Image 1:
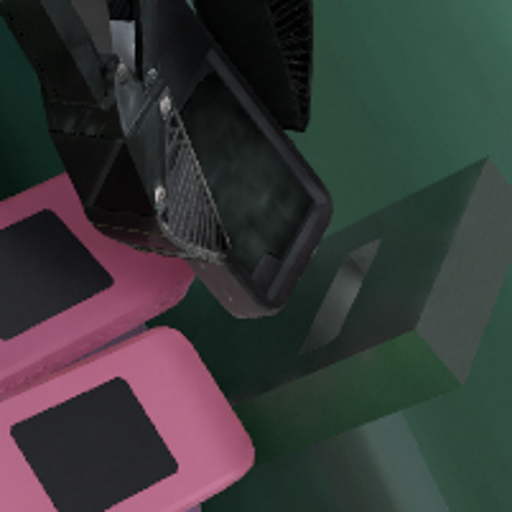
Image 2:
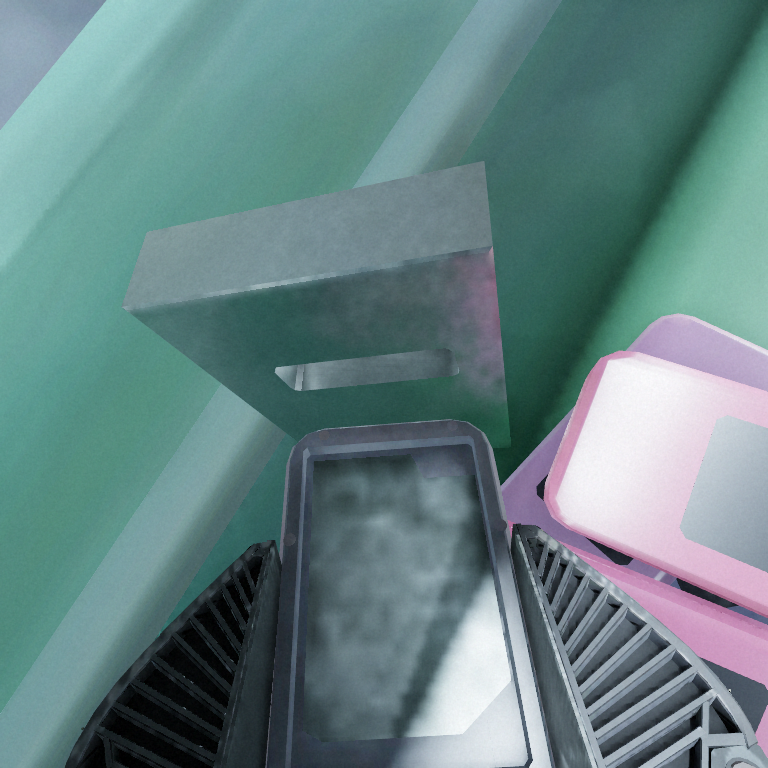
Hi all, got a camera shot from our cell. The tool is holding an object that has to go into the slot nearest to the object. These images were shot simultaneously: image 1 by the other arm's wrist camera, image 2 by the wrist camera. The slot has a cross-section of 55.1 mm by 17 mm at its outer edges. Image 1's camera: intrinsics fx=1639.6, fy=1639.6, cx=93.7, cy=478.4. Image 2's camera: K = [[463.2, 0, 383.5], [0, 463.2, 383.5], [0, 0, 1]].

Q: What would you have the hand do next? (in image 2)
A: Swing the object's back end 4 degrees to the left and 10 degrees away from the viewer, pivoting on its leading end. Twist it 12 degrees anticlockwise, as seen from its back end. Shift the object 7 mm to the left. Then push it straight in.

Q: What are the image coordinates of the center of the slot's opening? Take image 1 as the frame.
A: [341, 295]

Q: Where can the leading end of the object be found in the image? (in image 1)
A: [293, 268]

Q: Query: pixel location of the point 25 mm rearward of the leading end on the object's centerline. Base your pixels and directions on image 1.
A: [251, 214]

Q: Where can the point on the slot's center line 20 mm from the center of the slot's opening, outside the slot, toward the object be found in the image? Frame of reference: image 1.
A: [304, 251]

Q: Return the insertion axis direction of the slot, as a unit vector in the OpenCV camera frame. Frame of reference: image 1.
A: [0.66, 0.67, 0.34]

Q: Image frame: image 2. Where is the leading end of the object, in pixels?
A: [388, 433]

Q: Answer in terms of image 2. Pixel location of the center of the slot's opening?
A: [365, 371]

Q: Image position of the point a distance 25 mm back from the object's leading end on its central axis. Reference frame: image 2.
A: [393, 519]

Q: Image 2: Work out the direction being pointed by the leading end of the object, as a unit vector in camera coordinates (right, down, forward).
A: [-0.05, -0.81, 0.58]

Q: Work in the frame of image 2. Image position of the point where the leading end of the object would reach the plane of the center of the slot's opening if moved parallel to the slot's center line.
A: [389, 372]

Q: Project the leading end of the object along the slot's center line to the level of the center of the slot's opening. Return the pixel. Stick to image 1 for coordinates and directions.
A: [330, 310]

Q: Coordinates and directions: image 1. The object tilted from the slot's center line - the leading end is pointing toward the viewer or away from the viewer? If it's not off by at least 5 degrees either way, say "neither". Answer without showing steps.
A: Away

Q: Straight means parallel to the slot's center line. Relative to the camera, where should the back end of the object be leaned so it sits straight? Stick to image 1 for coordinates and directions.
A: Away from the camera
